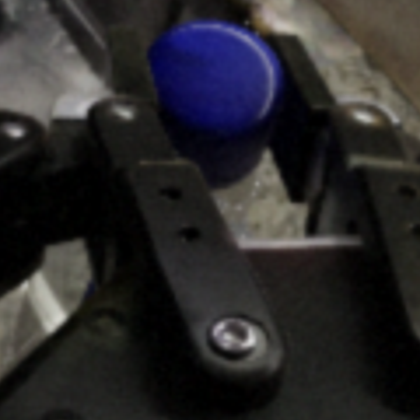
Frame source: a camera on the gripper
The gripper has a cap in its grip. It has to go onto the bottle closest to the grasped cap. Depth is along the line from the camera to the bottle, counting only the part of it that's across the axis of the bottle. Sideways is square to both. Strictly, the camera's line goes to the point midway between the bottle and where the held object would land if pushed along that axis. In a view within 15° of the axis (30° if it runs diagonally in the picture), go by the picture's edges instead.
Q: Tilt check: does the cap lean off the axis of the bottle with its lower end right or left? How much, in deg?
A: right, 6 deg
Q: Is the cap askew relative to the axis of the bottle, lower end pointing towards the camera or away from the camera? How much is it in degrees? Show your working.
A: Lower end at (199, 131)
20 mm back along its center line: (213, 80)
If it were straight, that would be at (229, 71)
The difference has a component of 13.6 px towards the camera
At about 3.26 px/mm, that's 13.6 / 3.26 = 4.2 mm
Its rear end leans asin(4.2 / 20) = 12° that way, so its lower end points away from the camera
Answer: away, 12 deg
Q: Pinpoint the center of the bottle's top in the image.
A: (212, 169)
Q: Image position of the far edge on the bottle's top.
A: (229, 135)
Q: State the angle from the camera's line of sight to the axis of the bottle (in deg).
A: 42 deg
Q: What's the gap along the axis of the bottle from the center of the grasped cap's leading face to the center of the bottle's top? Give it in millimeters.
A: 13.1 mm
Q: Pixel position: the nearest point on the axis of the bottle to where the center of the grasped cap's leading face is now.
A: (231, 135)
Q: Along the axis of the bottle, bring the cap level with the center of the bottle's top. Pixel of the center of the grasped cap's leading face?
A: (182, 165)
